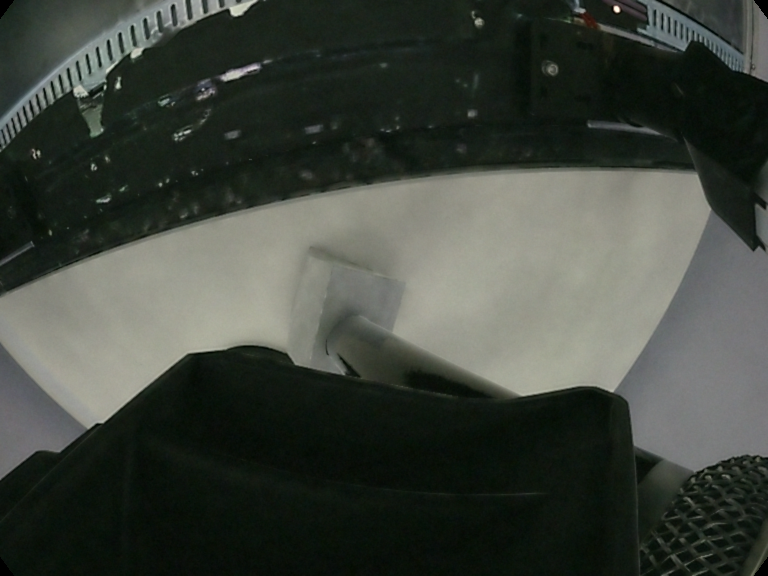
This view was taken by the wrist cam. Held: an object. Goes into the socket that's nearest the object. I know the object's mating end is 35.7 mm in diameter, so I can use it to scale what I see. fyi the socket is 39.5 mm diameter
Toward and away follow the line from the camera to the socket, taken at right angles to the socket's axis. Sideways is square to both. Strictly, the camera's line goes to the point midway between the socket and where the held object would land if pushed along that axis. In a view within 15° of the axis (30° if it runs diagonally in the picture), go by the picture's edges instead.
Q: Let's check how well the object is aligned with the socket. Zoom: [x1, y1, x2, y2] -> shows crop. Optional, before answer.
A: [280, 240, 480, 440]
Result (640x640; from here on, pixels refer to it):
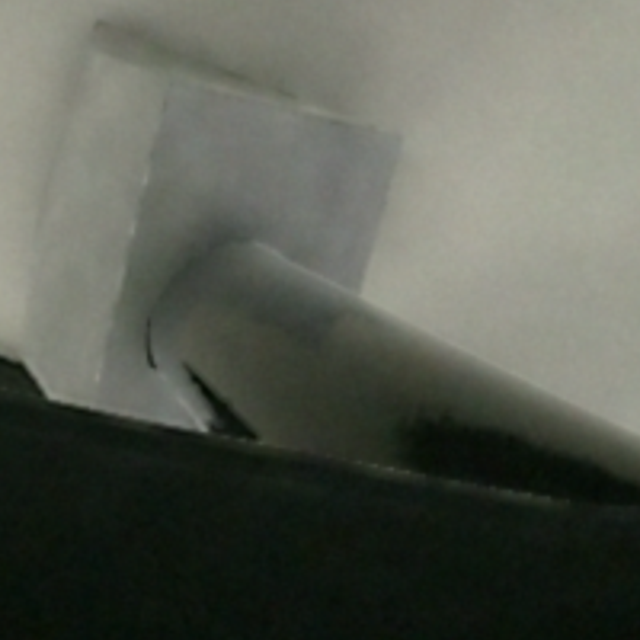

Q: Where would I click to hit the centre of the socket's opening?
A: (231, 329)

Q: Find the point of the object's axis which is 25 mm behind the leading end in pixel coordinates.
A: (269, 358)

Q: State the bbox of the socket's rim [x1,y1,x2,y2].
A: [145, 240, 311, 413]

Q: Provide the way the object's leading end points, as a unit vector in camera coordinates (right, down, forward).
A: [-0.35, -0.07, 0.93]

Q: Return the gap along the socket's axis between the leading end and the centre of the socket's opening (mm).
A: 5.8

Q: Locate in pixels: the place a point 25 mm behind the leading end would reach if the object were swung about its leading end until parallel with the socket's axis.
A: (293, 374)

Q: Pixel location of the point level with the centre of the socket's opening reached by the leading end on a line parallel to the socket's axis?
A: (220, 317)

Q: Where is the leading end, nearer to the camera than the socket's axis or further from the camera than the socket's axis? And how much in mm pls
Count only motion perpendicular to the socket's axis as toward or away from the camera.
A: 4.1 mm nearer

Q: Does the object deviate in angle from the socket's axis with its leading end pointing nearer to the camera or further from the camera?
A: further

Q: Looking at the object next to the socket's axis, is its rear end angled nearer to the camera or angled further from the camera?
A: nearer
